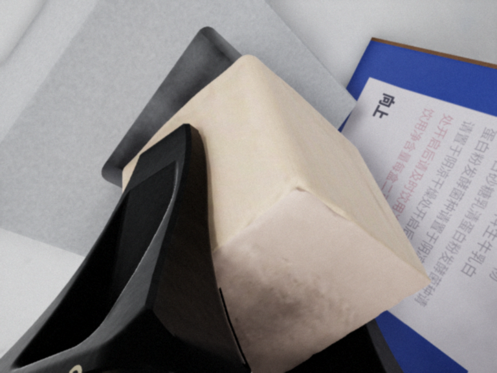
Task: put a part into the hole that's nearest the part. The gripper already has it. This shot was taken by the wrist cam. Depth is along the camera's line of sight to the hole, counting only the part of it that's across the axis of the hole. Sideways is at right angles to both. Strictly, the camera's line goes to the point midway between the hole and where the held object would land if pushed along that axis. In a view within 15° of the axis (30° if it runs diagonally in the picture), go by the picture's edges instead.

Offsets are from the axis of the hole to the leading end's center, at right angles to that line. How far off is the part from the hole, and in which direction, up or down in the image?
2.1 mm up
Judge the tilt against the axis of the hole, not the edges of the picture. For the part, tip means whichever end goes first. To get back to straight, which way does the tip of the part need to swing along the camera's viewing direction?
Toward the camera
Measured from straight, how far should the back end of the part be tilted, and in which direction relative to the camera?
8°, away from the camera
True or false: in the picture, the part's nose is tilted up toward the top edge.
True
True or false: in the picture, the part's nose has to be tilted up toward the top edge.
False
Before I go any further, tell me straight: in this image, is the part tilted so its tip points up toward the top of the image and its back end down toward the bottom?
Yes
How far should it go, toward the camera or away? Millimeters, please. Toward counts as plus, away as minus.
+3.4 mm
